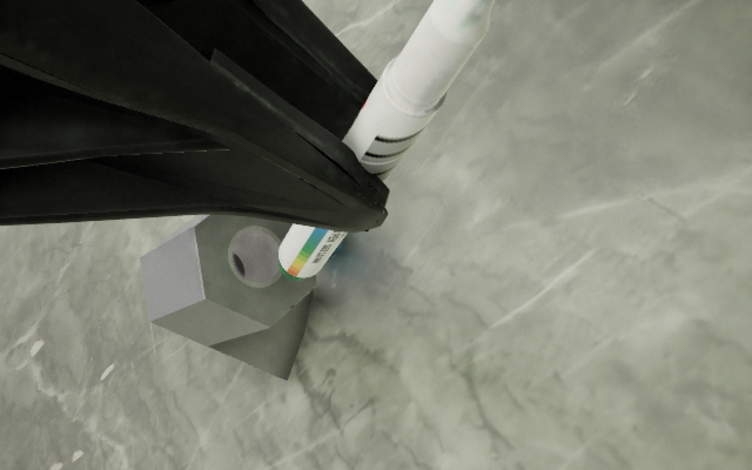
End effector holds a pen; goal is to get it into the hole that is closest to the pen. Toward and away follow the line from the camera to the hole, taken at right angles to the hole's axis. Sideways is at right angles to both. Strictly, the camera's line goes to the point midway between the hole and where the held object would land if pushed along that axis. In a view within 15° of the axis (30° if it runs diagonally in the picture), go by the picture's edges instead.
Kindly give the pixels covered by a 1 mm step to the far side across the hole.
3.7

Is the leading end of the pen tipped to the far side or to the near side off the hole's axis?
far side

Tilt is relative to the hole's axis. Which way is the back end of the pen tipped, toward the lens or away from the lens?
Toward the lens

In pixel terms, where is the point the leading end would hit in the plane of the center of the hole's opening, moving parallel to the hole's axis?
(283, 268)

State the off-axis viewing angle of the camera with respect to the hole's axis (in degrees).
26

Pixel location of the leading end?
(296, 263)

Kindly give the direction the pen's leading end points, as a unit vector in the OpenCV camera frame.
[-0.25, 0.29, 0.92]

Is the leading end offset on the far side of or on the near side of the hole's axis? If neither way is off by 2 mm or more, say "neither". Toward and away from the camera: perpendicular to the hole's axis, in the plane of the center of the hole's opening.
far side

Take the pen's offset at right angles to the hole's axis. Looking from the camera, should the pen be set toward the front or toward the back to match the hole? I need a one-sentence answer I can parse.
It should be set toward the front.

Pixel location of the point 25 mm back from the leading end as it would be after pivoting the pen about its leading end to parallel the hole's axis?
(346, 243)

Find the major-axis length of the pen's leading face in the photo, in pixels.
37

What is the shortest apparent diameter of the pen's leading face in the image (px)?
35

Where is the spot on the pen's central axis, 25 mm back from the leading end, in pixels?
(316, 233)

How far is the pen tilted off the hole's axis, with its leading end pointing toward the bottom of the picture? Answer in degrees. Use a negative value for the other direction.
+11

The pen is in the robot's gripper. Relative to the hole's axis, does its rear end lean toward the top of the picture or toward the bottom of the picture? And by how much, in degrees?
11° up

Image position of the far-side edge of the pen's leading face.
(312, 255)

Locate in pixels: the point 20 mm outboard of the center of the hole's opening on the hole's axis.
(293, 240)

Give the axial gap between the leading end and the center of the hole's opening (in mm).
7

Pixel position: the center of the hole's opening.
(257, 256)
